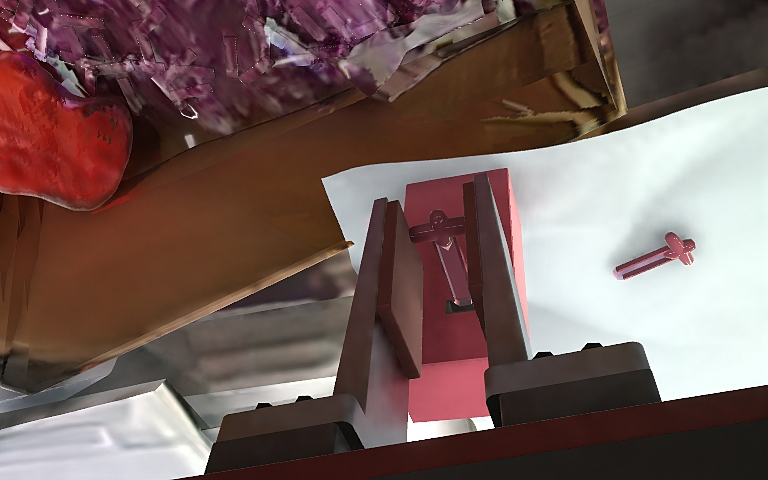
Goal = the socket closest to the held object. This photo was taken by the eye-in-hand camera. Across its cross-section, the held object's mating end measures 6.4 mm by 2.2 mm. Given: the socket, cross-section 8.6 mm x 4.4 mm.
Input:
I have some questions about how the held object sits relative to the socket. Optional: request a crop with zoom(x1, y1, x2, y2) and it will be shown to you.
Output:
zoom(390, 220, 520, 350)
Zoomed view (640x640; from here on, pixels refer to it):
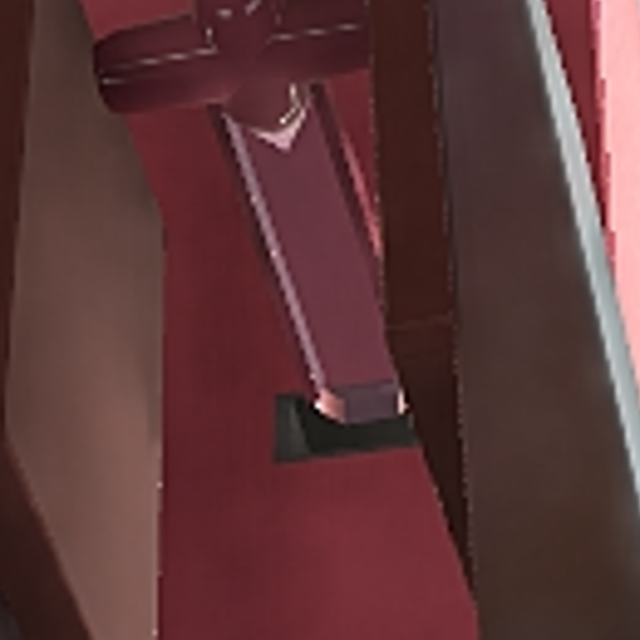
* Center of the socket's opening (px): [363, 417]
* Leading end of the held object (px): [372, 408]
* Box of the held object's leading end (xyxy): [324, 389, 421, 428]
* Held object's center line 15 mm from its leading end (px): [304, 201]
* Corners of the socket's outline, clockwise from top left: [291, 398], [436, 379], [437, 437], [289, 456]
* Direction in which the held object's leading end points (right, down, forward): [0.31, 0.80, 0.52]
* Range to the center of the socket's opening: 20.3 cm
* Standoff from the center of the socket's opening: 2.5 mm
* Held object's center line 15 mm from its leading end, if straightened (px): [313, 228]
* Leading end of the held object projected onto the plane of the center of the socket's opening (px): [381, 436]
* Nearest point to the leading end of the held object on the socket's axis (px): [353, 389]

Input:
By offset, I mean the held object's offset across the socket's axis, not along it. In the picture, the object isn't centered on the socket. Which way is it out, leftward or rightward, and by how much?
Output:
Rightward, 0.7 mm

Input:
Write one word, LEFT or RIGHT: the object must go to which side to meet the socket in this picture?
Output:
LEFT

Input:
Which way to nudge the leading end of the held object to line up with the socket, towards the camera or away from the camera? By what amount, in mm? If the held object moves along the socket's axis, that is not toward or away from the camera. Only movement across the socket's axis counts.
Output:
1.8 mm away

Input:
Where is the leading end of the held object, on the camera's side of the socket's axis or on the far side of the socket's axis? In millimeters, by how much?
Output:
1.8 mm to the camera's side

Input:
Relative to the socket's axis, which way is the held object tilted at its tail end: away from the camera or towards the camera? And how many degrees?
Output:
9.3 degrees away

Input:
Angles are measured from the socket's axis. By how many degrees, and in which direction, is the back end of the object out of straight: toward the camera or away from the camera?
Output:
9.3°, away from the camera

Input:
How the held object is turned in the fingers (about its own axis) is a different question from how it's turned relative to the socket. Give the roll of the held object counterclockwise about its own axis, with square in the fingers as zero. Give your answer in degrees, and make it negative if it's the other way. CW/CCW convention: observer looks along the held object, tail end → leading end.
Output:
-2.4
